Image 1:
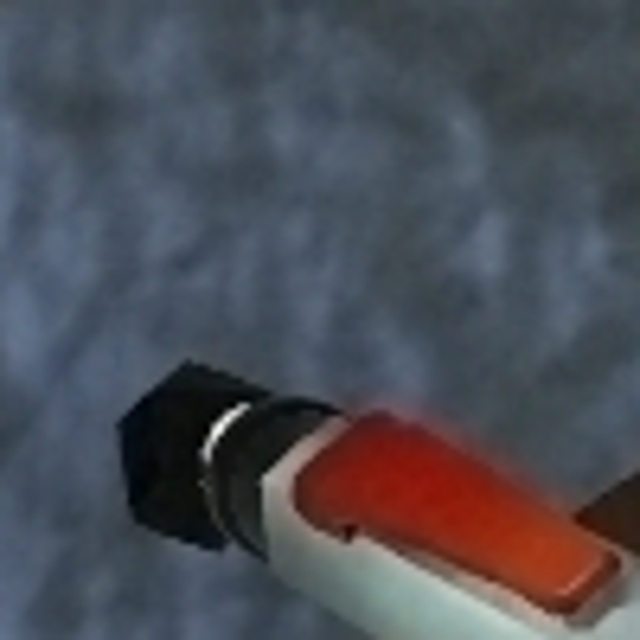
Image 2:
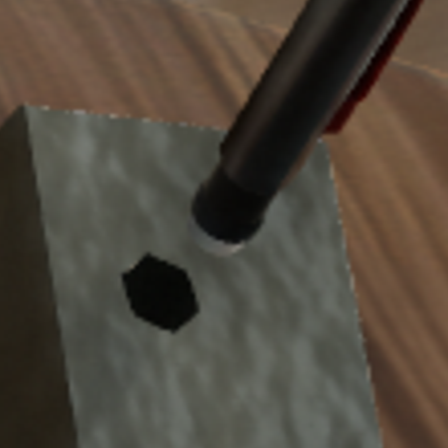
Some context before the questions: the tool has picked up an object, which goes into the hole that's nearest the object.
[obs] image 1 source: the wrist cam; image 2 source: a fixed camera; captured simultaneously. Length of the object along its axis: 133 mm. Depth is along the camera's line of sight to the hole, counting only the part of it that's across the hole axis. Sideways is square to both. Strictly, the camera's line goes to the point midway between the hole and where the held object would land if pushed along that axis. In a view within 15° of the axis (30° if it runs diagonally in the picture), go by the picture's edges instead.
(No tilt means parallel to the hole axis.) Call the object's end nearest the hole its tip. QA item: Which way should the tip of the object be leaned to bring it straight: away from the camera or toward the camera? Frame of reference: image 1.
The tip should be leaned 5° toward the camera.

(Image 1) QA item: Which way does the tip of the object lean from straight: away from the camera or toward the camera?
The tip leans 5° away from the camera.

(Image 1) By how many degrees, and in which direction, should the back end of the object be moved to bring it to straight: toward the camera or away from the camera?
5°, away from the camera

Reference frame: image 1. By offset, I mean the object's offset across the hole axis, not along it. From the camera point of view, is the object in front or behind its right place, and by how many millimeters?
In front, 1.6 mm

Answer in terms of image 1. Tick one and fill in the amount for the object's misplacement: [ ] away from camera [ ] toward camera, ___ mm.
Toward camera, 1.6 mm

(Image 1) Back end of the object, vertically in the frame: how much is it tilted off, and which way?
9°, down

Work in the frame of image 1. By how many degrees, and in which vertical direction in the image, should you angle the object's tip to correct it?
9° down

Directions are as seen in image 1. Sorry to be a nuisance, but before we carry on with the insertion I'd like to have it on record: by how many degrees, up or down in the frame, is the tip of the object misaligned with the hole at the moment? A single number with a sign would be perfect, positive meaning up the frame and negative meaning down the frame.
+9°
